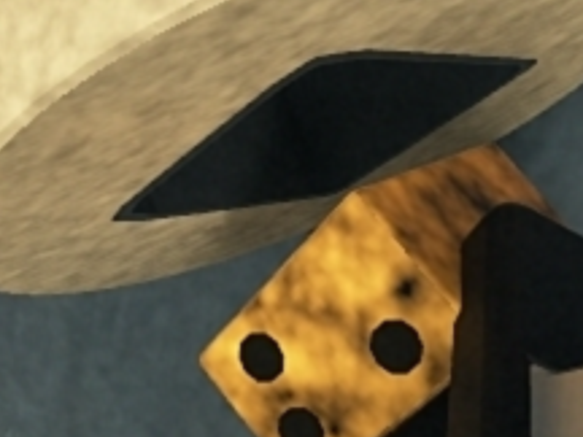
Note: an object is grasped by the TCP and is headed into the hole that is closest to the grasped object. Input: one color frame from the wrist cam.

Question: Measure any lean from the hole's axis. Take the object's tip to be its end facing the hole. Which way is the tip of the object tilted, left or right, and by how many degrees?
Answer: Left, 15.9 degrees
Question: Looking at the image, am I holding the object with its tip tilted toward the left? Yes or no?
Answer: Yes
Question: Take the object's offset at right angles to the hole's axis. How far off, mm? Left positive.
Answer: 2 mm
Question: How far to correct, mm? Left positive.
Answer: -2 mm
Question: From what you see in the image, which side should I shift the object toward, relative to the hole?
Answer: The right
